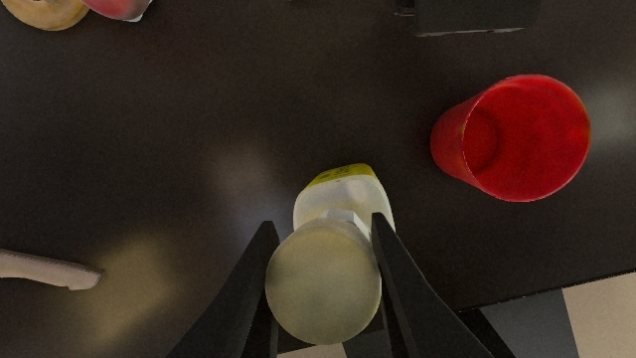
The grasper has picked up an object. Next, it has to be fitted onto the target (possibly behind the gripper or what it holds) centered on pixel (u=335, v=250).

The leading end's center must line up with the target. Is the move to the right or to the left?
right

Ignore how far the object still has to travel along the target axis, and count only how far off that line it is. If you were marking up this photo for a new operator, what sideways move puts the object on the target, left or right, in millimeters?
Right, 1.9 mm

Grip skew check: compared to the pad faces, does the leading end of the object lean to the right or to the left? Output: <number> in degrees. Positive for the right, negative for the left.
2

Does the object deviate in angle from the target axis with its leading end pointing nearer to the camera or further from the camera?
further

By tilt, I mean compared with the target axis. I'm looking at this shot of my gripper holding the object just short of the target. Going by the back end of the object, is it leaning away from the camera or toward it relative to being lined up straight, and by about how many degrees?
Toward the camera, 8°

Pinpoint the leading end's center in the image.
(327, 265)

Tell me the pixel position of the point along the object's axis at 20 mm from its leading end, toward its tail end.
(322, 286)

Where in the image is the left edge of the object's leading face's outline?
(280, 255)

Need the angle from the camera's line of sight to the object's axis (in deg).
17 deg

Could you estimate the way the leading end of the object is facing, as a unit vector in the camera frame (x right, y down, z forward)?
[0.11, 0.01, 0.99]

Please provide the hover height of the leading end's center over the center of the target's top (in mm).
15.7 mm

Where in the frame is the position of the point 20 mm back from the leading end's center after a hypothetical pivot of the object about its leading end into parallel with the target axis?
(321, 295)

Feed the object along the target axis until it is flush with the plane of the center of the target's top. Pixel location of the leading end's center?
(330, 249)

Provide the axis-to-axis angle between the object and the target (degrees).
8 deg
